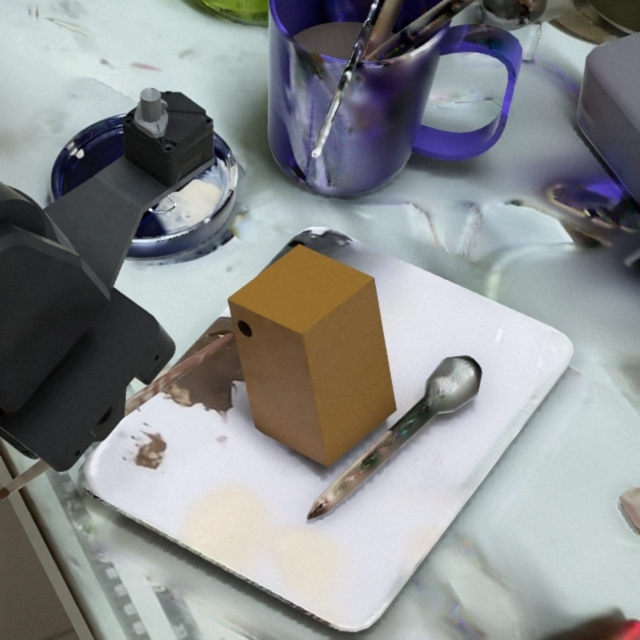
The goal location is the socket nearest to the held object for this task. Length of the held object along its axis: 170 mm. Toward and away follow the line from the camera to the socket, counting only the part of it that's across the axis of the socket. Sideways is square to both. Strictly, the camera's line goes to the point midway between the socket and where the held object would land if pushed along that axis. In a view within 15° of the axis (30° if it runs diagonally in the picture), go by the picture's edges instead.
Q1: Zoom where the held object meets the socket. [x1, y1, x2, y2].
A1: [190, 290, 290, 390]
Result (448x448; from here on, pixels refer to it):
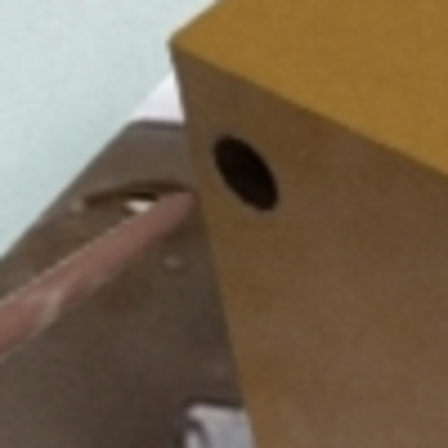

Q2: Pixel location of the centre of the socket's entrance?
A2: (245, 173)

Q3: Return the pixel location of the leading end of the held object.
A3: (189, 199)

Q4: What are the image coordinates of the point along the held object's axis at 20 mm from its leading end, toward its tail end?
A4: (40, 302)

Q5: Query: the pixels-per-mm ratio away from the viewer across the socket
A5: 5.3

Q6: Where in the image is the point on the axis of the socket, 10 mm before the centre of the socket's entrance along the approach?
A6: (171, 230)

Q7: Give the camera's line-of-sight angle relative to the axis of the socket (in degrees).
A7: 60°

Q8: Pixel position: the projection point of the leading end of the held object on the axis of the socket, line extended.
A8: (218, 194)

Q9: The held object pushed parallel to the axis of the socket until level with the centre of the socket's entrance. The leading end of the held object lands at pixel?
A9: (217, 178)

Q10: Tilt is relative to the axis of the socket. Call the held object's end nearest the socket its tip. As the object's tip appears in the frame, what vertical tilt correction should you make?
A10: Tip tilted up

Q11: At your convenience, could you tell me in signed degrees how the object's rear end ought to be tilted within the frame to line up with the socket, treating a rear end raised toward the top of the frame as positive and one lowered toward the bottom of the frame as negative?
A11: -2°

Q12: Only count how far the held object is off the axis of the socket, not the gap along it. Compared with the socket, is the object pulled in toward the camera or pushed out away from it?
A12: Pushed out

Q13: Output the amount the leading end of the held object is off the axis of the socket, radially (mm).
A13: 5 mm
